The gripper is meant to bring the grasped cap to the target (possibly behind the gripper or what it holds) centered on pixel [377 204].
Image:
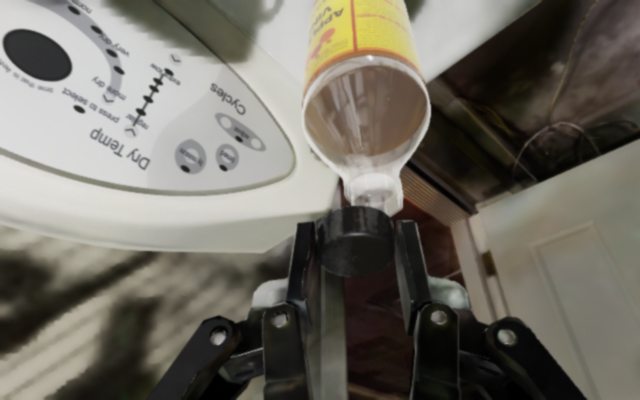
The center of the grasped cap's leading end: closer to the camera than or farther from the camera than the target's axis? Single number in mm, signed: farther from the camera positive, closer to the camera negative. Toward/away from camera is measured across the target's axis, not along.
-14.0

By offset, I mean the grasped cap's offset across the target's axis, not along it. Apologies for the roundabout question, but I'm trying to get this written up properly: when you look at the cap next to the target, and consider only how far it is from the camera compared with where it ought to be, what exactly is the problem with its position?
It's too close to the camera
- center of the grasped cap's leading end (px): (355, 229)
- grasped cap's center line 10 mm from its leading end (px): (356, 250)
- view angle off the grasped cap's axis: 53 degrees
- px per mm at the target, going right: 2.2
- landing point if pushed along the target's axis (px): (352, 185)
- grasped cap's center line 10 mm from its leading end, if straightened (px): (356, 250)
